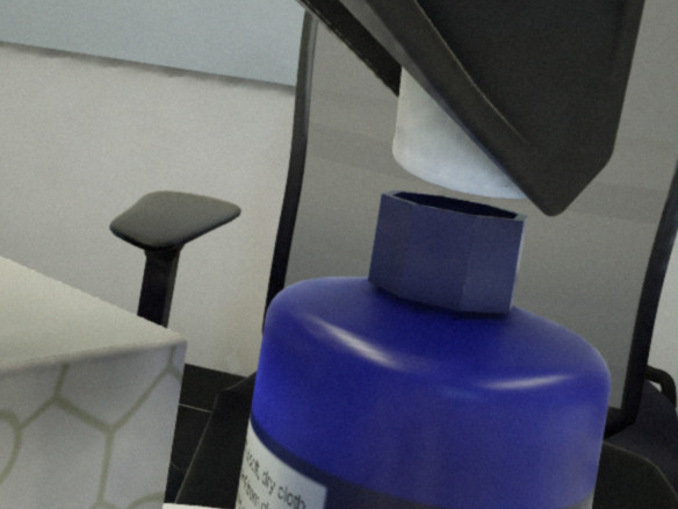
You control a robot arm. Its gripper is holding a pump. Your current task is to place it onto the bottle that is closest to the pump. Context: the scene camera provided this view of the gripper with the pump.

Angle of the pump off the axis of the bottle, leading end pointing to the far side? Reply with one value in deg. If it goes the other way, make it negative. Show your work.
If it were straight, the pump would be seen about 87° from end-on
It's seen about 69° from end-on
Its top leans 87 - 69 = 18° to the near side, so its leading end points to the far side
Answer: 18
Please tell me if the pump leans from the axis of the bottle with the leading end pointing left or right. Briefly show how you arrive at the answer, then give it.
Leading end at [485, 160]
10 mm back along its center line: [493, 97]
If it were straight, that would be at [495, 94]
The difference has a component of 2.0 px left
At about 6.94 px/mm, that's 2.0 / 6.94 = 0.3 mm
Its top leans asin(0.3 / 10) = 2° that way, so its leading end points right
Answer: right
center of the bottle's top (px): [455, 204]
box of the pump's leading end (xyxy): [392, 128, 581, 199]
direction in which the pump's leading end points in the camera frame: [-0.05, 0.95, 0.31]
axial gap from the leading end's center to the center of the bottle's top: 7.1 mm
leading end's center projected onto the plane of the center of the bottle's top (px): [477, 207]
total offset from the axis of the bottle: 3.8 mm
